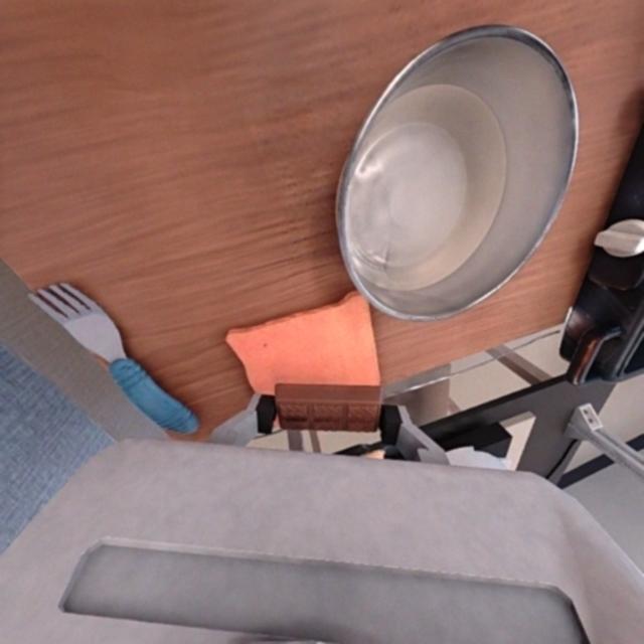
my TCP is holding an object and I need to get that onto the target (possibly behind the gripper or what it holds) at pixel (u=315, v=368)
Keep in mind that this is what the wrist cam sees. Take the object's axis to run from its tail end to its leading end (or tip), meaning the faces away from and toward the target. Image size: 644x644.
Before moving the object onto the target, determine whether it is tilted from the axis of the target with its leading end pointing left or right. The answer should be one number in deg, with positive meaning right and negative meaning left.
+16.0
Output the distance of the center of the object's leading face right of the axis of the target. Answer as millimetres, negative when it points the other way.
+1
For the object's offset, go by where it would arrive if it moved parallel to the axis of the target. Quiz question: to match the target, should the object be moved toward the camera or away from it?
Away from it
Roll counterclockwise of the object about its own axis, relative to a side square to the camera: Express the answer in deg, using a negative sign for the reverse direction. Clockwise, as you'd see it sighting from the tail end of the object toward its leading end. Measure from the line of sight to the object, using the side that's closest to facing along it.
+2.6
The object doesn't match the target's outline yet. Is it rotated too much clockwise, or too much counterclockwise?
It's rotated too much clockwise.
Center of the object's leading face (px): [328, 403]
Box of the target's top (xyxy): [222, 290, 381, 429]
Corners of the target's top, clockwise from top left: [222, 336], [367, 290], [381, 392], [273, 429]
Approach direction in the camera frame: [-0.22, -0.48, 0.85]
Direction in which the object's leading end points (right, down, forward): [0.06, -0.50, 0.86]
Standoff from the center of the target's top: 39 mm
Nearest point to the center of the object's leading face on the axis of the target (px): [326, 405]
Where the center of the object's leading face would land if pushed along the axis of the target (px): [316, 366]
